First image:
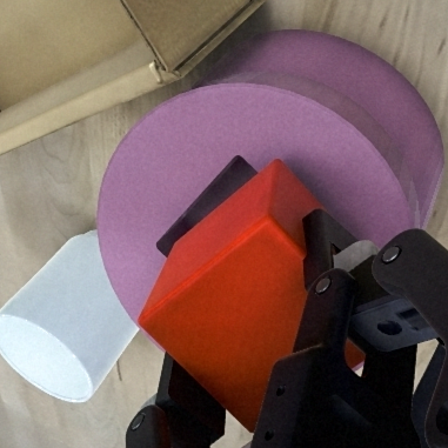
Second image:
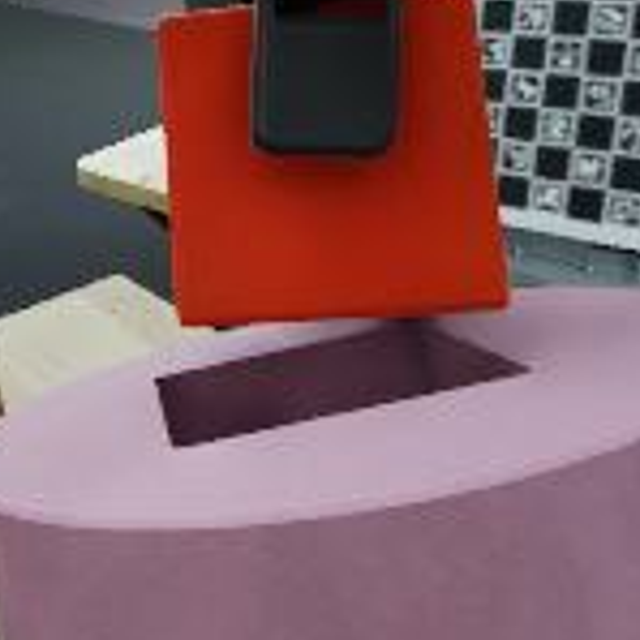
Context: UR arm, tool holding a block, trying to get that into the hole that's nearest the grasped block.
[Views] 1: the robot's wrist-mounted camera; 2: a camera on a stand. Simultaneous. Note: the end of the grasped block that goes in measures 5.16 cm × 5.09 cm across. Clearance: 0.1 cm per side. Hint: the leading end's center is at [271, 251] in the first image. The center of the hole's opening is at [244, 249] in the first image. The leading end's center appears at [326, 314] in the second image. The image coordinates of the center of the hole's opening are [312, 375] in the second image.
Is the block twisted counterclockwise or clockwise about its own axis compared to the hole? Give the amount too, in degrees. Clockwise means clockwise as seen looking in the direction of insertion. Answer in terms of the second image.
Clockwise, 7 degrees

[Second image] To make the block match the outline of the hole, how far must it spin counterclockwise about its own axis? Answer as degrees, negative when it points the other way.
7

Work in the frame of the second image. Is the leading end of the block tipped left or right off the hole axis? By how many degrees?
Left, 8 degrees

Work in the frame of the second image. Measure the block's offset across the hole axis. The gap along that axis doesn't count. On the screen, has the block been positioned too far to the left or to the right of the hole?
It has been positioned too far to the right.

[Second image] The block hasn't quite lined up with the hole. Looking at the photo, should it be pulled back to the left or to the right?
It should be pulled back to the left.

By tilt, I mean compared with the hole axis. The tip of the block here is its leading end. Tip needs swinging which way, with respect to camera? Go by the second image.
Away from the camera.

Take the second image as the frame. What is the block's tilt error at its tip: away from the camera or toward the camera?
The tip is off by 7° toward the camera.

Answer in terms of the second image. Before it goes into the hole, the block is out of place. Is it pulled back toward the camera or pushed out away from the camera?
Pushed out
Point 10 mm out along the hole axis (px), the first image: [236, 260]
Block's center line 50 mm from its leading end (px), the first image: [260, 328]
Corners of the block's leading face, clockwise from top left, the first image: [172, 243], [278, 155], [373, 259], [266, 338]
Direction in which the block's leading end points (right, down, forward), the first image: [0.11, -0.32, 0.94]
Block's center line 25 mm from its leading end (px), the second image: [312, 178]
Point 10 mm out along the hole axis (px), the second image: [298, 318]
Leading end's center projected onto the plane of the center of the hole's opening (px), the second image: [335, 355]
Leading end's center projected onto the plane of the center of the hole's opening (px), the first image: [276, 243]
